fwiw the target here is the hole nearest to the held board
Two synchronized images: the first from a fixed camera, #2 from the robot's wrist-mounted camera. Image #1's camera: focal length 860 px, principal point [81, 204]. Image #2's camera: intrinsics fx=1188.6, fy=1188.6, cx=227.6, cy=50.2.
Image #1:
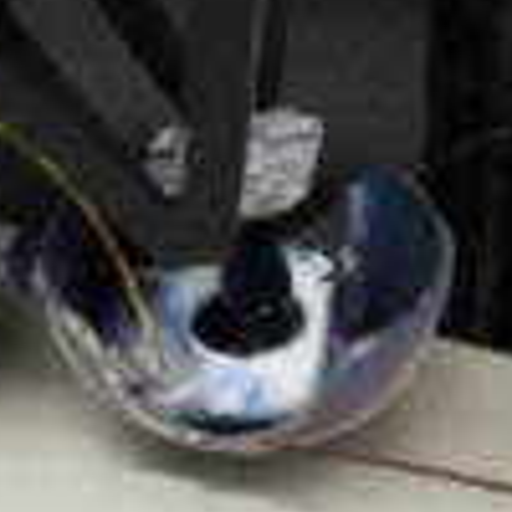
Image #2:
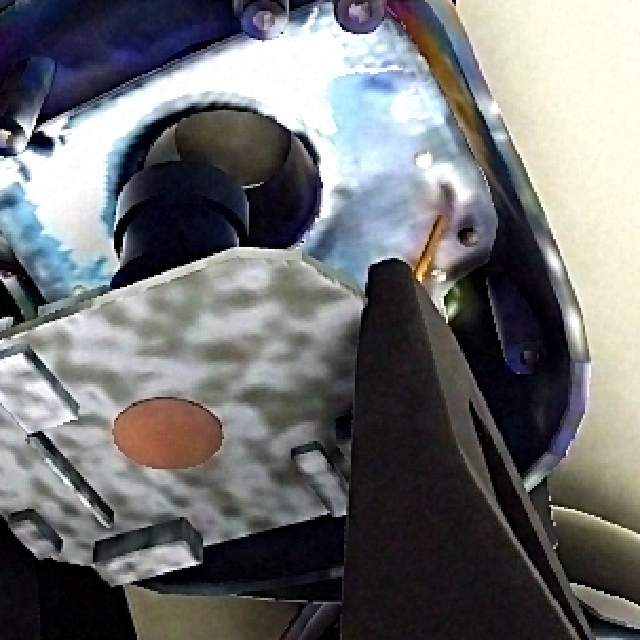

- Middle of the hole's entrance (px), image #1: [242, 320]
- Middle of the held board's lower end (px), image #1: [258, 292]
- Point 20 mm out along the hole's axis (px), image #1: [236, 247]
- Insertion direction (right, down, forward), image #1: [0.16, 0.86, 0.49]
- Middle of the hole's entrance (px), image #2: [228, 193]
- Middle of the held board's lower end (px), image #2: [183, 207]
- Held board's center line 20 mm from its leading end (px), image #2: [175, 331]
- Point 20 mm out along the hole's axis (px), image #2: [220, 288]
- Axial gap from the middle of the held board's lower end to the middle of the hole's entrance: 5.2 mm
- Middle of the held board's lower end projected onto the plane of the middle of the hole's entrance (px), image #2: [187, 185]
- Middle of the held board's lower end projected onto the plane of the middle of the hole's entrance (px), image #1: [260, 310]
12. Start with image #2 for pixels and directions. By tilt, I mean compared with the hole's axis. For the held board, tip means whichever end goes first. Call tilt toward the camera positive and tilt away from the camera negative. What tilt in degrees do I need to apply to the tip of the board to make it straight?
-9.6°
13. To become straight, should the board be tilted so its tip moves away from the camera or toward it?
It should be tilted so its tip moves away from the camera.
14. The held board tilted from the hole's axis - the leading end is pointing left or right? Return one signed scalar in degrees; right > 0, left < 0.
-2.7
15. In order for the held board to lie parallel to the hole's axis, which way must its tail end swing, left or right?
Left
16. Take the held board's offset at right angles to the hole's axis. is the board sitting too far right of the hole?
no
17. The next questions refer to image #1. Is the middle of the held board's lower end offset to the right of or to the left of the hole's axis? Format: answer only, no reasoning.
Right
